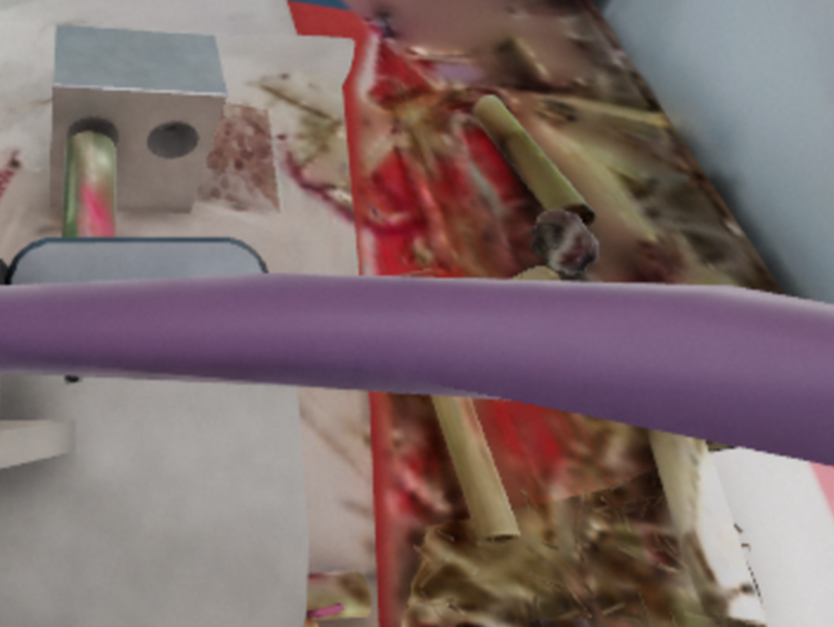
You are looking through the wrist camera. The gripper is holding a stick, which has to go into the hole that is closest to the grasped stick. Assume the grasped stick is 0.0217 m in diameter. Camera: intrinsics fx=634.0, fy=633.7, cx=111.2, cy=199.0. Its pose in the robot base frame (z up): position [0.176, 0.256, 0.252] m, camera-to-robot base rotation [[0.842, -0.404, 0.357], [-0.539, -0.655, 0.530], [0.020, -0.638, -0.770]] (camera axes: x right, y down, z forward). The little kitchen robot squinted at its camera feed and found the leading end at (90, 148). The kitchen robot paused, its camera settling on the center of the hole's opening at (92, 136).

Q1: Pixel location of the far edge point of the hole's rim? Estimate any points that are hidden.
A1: (92, 154)
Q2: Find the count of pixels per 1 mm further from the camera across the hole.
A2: 1.6
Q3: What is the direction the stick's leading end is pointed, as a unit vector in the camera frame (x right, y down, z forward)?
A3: [-0.02, -0.76, 0.64]
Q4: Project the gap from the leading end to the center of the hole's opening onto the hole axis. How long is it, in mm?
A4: 9 mm
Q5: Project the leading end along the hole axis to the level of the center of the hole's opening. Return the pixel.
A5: (89, 134)
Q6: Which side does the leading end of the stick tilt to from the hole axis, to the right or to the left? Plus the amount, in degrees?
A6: 1 deg right
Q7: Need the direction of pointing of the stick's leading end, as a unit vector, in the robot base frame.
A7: [0.53, 0.85, -0.01]
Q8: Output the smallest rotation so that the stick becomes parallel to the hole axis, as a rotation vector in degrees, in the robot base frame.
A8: [0, 0, 1]
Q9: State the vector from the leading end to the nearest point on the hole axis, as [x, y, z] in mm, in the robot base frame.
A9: [1.0, -0.6, -1.6]
